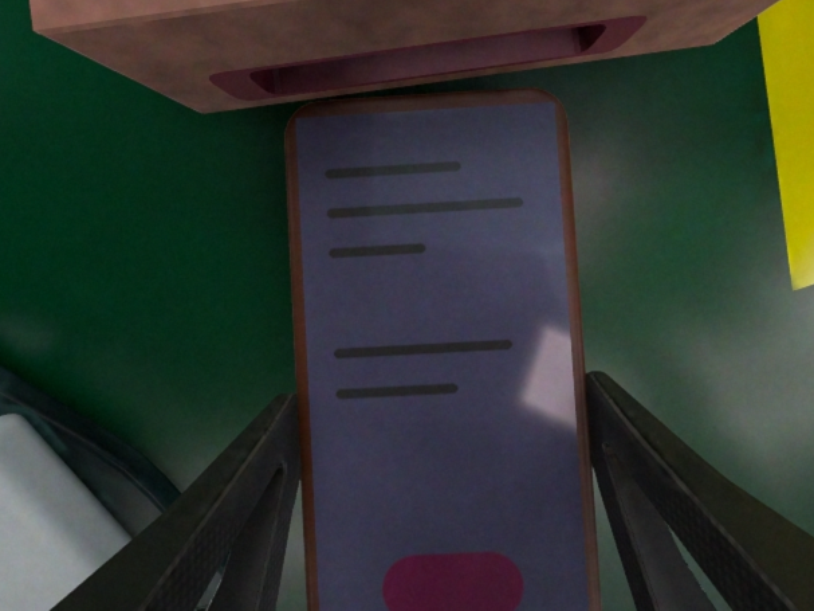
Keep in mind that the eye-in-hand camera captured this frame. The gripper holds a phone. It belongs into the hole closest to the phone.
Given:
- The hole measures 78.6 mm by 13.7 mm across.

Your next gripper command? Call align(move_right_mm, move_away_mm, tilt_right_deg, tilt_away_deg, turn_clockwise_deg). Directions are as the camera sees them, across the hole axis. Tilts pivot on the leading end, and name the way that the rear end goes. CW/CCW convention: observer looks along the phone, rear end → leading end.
align(2.1, -14.0, 4, 1, 0)

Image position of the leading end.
[423, 97]

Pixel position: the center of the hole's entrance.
[427, 62]

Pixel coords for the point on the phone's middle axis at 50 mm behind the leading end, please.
[434, 285]

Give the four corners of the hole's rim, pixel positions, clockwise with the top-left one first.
[242, 72], [612, 22], [585, 53], [271, 95]

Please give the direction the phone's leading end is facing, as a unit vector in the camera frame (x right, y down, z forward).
[-0.06, -1.00, 0.03]

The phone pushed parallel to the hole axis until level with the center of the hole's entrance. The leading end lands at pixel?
[422, 86]
